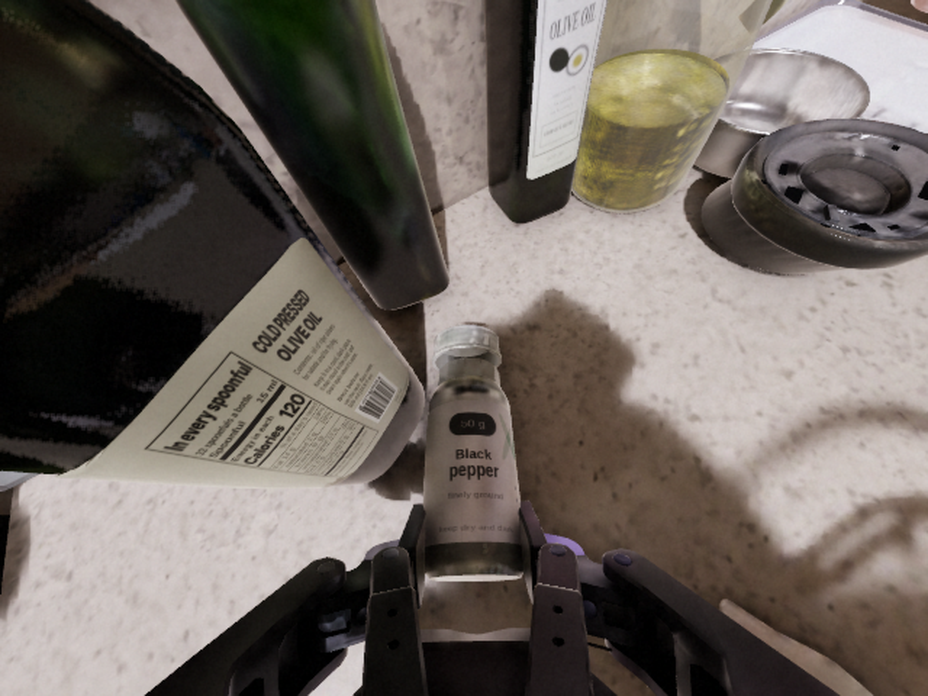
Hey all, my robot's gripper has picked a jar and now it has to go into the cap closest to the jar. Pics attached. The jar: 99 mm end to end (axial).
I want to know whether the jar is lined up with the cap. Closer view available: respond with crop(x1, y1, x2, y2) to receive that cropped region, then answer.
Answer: crop(300, 300, 610, 610)
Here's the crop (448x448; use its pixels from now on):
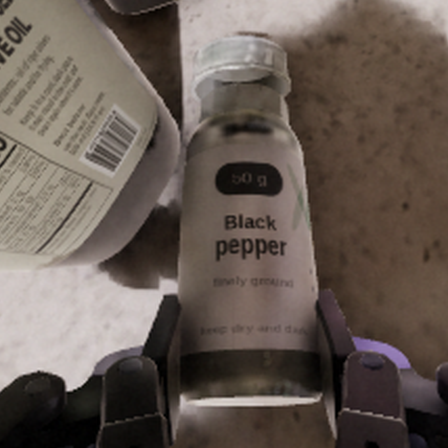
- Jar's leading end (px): (242, 109)
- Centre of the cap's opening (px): (240, 89)
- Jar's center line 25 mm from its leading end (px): (244, 163)
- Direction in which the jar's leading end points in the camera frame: [-0.01, -0.77, 0.63]
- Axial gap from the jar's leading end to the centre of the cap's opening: 8 mm
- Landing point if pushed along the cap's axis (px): (242, 92)
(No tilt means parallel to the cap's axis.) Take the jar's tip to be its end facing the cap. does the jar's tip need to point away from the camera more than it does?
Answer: no
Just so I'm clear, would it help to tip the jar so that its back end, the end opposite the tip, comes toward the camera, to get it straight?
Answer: No
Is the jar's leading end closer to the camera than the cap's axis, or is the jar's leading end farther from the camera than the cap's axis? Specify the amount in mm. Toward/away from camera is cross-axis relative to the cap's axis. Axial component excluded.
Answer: 2 mm farther
